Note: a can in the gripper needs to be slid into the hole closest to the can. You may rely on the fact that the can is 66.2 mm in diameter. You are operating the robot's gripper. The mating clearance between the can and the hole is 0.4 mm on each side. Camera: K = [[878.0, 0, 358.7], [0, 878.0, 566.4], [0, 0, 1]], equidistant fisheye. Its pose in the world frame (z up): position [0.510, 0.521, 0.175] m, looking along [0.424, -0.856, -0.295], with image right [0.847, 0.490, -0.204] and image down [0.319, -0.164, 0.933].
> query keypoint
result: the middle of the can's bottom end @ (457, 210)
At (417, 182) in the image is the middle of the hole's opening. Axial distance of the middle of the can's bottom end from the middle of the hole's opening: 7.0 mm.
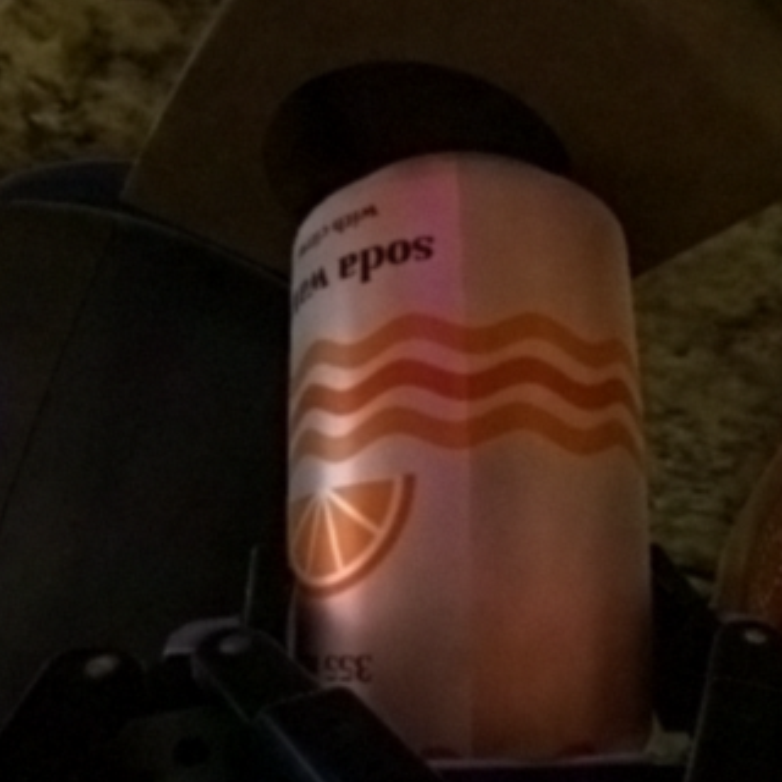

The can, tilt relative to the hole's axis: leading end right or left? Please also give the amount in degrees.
left, 12°
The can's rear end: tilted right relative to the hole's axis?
yes
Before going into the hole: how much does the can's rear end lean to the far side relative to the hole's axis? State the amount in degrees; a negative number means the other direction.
11
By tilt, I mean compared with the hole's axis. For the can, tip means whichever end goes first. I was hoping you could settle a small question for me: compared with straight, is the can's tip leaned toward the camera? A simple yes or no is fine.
Yes
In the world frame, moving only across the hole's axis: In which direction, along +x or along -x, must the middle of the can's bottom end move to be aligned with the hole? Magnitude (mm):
-x, 8 mm
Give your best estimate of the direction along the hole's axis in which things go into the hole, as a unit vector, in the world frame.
[0.00, 0.00, -1.00]
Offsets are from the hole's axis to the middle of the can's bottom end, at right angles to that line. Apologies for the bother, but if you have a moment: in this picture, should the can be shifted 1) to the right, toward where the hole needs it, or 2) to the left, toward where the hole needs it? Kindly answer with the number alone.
2
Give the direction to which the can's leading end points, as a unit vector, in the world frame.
[-0.27, 0.07, -0.96]
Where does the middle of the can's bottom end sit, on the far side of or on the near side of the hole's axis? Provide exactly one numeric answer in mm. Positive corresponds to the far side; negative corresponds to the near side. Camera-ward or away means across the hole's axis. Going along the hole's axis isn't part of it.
-2
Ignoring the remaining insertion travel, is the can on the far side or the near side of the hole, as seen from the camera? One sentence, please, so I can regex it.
It is on the near side.
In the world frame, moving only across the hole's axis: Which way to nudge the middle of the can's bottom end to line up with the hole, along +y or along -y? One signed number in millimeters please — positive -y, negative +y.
6
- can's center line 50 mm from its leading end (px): (466, 445)
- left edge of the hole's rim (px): (262, 153)
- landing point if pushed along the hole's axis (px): (462, 186)
